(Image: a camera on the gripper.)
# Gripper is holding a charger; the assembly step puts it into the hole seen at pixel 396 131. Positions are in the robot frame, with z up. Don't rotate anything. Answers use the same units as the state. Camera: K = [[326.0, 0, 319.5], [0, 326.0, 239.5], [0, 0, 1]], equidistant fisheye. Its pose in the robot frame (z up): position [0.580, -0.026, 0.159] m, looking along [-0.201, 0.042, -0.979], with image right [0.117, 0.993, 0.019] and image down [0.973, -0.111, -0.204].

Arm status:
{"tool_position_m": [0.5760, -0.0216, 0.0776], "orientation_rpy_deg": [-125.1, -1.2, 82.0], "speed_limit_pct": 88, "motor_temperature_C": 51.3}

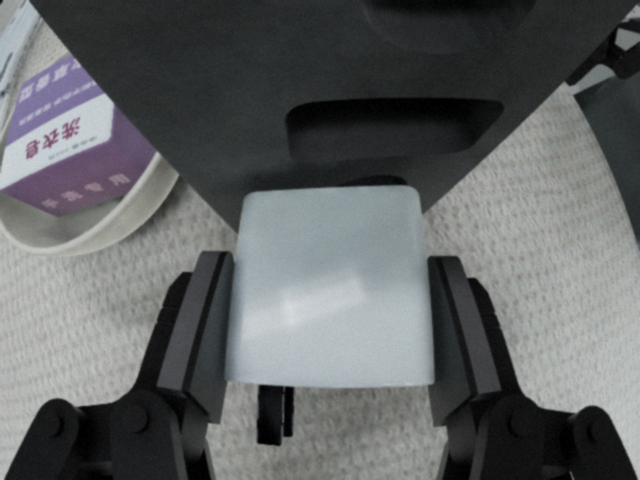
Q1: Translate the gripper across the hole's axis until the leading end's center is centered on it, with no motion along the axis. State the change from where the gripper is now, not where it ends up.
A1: [0.0000, 0.0147, 0.0276]

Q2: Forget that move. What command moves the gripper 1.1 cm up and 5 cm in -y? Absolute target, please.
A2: [0.5760, -0.0716, 0.0886]
